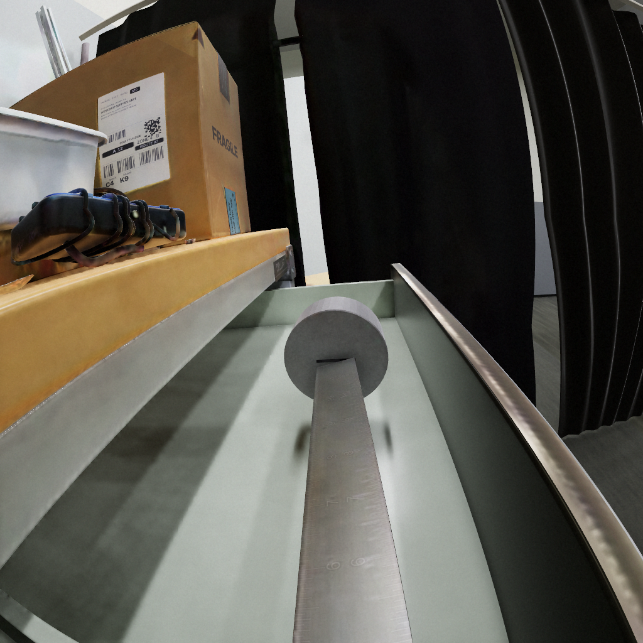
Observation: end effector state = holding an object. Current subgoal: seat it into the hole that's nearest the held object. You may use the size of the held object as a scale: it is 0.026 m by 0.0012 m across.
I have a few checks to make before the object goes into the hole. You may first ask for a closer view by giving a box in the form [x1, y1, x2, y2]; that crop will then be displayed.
[260, 320, 410, 470]
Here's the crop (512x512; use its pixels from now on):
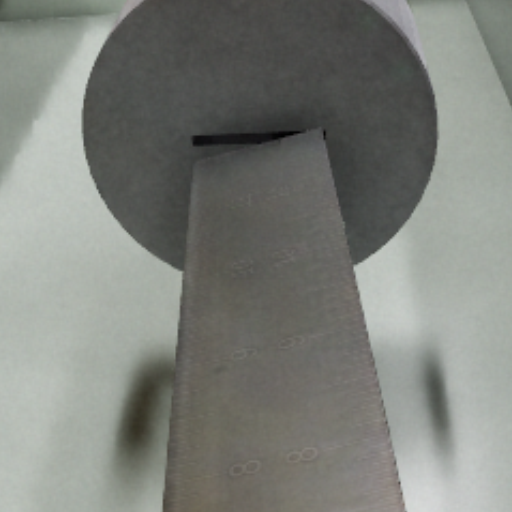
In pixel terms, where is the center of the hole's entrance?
[258, 138]
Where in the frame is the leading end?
[257, 147]
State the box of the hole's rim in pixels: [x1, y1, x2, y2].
[191, 129, 326, 146]
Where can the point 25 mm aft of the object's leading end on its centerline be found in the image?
[260, 197]
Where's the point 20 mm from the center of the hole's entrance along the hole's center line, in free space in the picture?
[253, 182]
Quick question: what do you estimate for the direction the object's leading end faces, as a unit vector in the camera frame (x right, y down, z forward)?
[0.02, -0.23, 0.97]
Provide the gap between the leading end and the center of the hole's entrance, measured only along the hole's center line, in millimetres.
8.7
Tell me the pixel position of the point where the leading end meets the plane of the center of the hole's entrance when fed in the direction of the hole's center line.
[259, 128]
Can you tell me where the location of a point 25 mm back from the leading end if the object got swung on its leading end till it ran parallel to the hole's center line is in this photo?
[250, 207]
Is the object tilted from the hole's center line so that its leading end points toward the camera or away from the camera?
away
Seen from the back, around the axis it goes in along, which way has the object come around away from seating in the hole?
Counterclockwise
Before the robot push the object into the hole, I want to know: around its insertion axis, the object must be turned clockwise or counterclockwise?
Clockwise
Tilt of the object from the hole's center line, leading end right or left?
left
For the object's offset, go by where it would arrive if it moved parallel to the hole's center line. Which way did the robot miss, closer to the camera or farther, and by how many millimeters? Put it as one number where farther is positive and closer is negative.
-2.1 mm
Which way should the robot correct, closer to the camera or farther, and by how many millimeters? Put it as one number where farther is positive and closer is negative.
+2.1 mm
